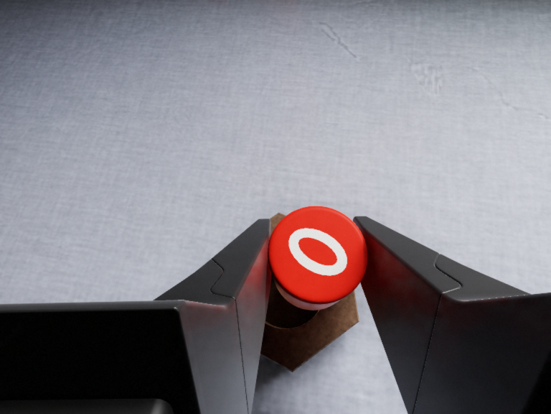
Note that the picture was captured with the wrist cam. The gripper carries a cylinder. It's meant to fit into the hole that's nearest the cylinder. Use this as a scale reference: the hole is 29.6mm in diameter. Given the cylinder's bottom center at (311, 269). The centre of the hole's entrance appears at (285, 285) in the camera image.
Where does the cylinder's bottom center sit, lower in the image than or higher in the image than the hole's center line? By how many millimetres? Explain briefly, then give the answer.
Bottom at (311, 269), hole at (285, 285)
Gap along the axis ≈ 0.9 mm
Pushed straight in, it lands at (311, 270)
Its miss has a component of 15.0 px up in the image
Scale that way ≈ 2.78 px/mm
Offset = 15.0 / 2.78 = 5.4 mm
So: higher, 5.4 mm
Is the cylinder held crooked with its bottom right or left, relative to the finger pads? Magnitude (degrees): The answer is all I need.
right, 1°
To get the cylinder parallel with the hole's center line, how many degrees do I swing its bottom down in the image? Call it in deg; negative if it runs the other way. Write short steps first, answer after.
Bottom at (311, 269)
20 mm back along its center line: (315, 258)
If it were straight, that would be at (313, 259)
The difference has a component of 1.2 px up in the image
At about 3.24 px/mm, that's 1.2 / 3.24 = 0.4 mm
Its upper end leans asin(0.4 / 20) = 1° that way, so its bottom points down in the image
So: -1
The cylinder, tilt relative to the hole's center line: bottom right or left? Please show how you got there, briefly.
Bottom at (311, 269)
20 mm back along its center line: (315, 258)
If it were straight, that would be at (313, 259)
The difference has a component of 2.0 px right
At about 3.27 px/mm, that's 2.0 / 3.27 = 0.6 mm
Its upper end leans asin(0.6 / 20) = 2° that way, so its bottom points left
So: left
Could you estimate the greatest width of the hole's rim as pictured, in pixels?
84 px
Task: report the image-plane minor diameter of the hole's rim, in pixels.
81 px
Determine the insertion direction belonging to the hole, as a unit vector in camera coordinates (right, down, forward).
[0.07, 0.34, 0.94]
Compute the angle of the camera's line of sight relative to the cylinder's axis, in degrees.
11°
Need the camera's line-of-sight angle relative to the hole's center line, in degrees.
7°
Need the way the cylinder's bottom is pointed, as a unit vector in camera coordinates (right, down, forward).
[0.04, 0.36, 0.93]
